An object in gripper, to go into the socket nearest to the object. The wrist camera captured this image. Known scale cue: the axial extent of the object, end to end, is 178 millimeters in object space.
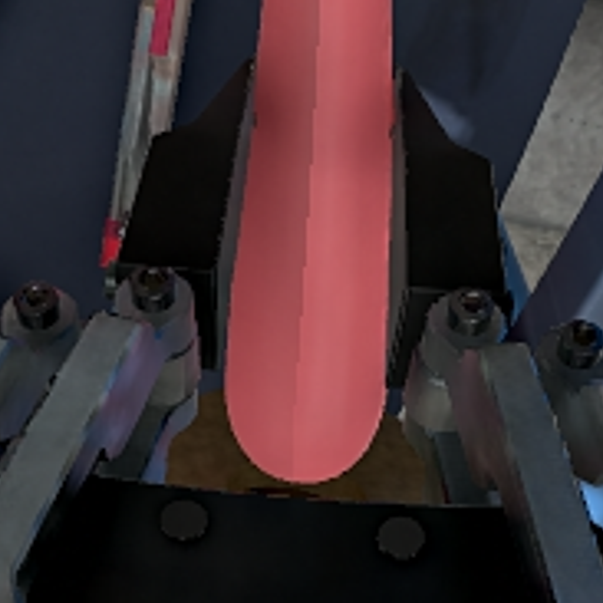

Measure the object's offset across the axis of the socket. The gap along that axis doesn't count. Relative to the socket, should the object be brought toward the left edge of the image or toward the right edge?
It should be brought toward the right edge.
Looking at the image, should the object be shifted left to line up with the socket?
No
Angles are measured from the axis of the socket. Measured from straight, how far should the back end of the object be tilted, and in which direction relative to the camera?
10°, toward the camera
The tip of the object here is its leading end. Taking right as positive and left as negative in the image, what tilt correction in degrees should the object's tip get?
-10°
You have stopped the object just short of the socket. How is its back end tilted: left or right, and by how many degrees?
Left, 10°
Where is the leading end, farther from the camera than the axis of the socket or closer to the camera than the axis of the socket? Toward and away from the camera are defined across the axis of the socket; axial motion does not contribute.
Farther
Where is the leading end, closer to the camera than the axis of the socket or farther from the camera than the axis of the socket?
Farther
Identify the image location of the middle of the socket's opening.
[298, 501]
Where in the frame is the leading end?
[300, 465]
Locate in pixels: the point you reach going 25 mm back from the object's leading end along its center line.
[305, 365]
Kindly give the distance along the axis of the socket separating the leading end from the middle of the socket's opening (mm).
9.5
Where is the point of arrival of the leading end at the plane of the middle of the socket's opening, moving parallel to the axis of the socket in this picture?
[292, 492]
